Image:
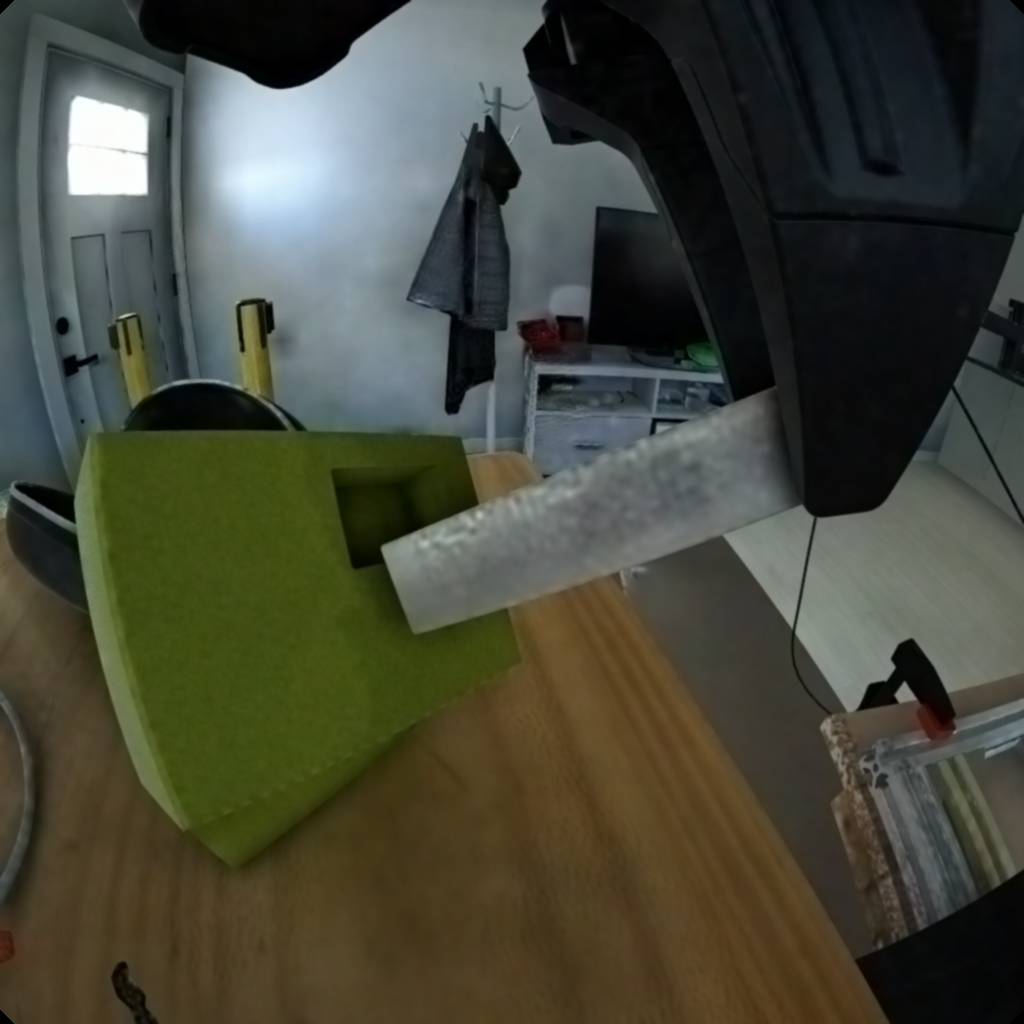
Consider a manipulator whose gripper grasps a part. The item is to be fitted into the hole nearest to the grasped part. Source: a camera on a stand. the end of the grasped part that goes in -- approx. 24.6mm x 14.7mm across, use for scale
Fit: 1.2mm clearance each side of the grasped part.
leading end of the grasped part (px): [432, 574]
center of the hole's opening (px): [400, 511]
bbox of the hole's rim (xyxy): [329, 465, 460, 569]
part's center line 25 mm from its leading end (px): [564, 527]
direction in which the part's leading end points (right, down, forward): [-0.87, 0.34, 0.35]
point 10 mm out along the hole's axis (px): [438, 495]
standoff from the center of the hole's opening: 0.42 cm
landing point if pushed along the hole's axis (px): [416, 578]
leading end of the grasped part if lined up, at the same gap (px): [415, 504]
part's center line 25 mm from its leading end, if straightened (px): [552, 541]
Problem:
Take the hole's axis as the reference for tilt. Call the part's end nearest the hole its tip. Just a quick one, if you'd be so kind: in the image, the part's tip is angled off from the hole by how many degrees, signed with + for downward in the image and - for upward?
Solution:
+3°
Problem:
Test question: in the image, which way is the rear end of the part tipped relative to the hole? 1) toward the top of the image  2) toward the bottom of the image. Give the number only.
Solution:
1
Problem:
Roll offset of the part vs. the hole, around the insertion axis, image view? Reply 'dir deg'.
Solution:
ccw 6
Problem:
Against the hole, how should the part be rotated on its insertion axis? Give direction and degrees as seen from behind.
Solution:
Clockwise 6°
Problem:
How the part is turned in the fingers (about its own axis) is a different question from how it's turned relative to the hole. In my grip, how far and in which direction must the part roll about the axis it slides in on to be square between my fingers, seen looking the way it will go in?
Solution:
22° counterclockwise
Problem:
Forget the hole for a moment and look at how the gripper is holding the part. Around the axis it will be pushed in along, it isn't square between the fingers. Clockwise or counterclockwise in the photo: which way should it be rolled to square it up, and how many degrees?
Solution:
counterclockwise, 22 degrees
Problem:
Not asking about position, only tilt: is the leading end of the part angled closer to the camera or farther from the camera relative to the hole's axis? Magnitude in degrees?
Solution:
14° closer
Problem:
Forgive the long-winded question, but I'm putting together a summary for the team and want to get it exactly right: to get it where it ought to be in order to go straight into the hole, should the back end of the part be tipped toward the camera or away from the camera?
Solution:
Toward
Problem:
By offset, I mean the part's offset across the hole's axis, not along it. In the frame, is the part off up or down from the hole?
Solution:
down
